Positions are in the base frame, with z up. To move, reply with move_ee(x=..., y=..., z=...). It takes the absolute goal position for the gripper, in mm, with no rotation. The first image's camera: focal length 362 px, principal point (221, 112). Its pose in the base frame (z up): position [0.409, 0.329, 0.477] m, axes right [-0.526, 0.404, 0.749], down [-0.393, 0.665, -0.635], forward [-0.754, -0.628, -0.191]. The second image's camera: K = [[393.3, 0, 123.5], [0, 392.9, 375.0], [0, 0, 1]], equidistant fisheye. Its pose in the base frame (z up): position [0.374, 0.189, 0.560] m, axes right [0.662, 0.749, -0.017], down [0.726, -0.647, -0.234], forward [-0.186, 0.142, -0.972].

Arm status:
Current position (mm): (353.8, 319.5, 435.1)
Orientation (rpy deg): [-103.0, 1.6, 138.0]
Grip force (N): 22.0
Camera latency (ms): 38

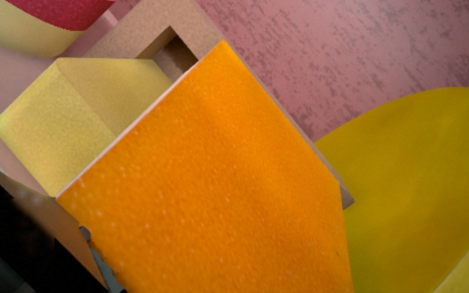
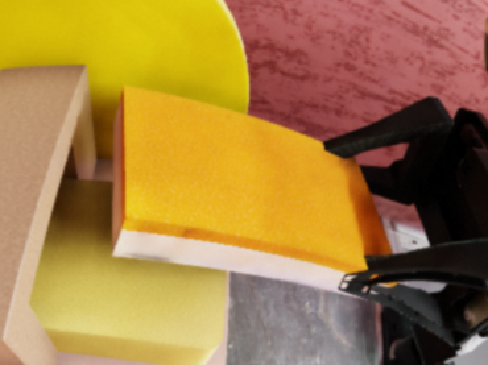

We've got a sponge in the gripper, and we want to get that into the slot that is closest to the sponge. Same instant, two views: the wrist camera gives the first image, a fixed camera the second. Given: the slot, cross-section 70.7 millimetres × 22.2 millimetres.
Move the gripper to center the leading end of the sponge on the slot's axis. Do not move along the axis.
move_ee(x=368.1, y=303.4, z=419.7)

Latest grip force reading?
22.0 N

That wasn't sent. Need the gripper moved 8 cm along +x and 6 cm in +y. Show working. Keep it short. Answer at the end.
Now at (353.8, 319.5, 435.1)
Move by (80.0, 60.0, 0.0)
x: 353.8 + 80.0 = 433.8
y: 319.5 + 60.0 = 379.5
z: 435.1 + 0.0 = 435.1
Answer: move_ee(x=433.8, y=379.5, z=435.1)
